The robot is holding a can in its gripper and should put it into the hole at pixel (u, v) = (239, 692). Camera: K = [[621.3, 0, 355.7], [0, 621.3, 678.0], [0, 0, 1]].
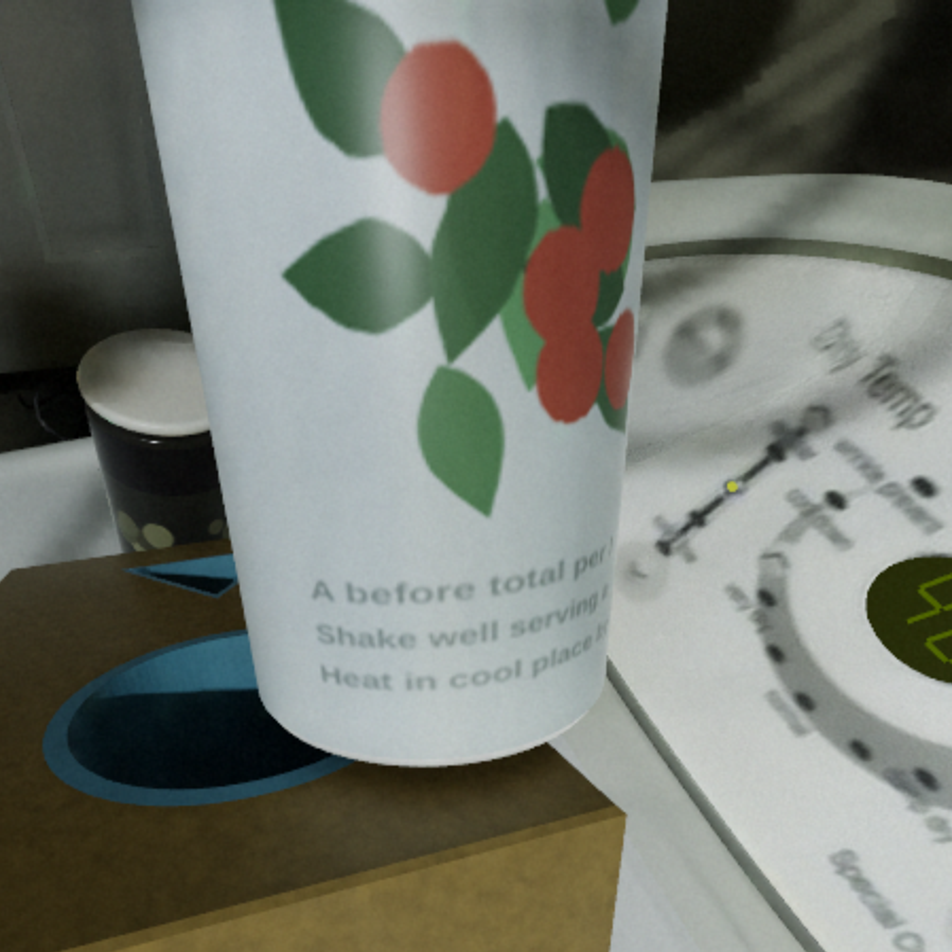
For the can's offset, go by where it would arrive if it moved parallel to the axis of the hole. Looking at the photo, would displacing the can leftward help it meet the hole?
Yes

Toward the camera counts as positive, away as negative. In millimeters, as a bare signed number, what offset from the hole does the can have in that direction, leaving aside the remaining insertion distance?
6.5

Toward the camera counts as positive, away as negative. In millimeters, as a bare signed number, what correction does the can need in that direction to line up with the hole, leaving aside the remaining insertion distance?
-6.5
